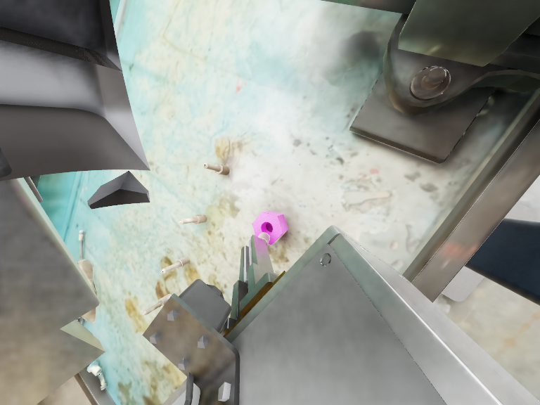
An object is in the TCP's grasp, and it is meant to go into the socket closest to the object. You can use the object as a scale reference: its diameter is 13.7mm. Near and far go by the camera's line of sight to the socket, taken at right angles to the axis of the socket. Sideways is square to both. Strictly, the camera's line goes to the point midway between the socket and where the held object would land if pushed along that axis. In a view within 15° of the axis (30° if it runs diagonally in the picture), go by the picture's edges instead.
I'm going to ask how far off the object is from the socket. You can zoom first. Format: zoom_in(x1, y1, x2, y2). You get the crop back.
zoom_in(220, 180, 320, 280)
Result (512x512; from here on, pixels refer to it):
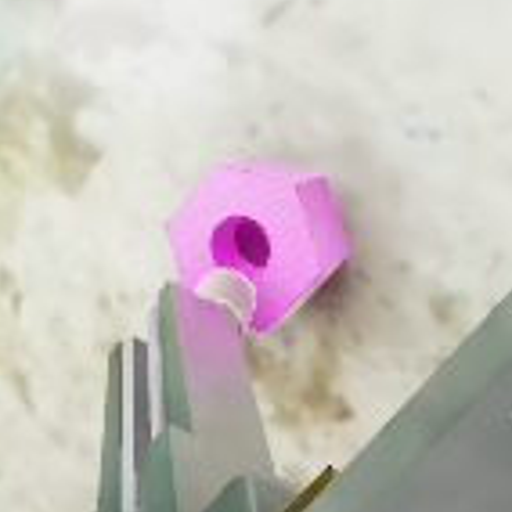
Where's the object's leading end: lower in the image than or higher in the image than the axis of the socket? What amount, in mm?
lower, 8.4 mm
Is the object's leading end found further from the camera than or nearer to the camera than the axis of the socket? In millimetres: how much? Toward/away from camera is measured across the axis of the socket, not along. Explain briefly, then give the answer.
Leading end at [226, 296], socket at [239, 247]
Gap along the axis ≈ 5.7 mm
Pushed straight in, it lands at [235, 291]
Its miss has a component of 23.1 px further from the camera
Scale that way ≈ 3.94 px/mm
Offset = 23.1 / 3.94 = 5.9 mm
So: further, 5.9 mm
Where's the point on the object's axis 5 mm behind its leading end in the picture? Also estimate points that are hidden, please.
[222, 305]
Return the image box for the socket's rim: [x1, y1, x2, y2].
[209, 215, 270, 279]
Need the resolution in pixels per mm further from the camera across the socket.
4.0
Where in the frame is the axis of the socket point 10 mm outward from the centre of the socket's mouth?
[223, 255]
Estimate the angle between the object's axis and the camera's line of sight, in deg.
25 degrees
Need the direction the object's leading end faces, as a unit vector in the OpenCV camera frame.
[0.14, -0.19, 0.97]
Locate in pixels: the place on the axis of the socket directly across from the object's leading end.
[230, 251]
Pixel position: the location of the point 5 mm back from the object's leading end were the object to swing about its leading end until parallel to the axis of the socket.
[217, 301]
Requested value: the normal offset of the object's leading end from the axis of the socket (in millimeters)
10.3 mm
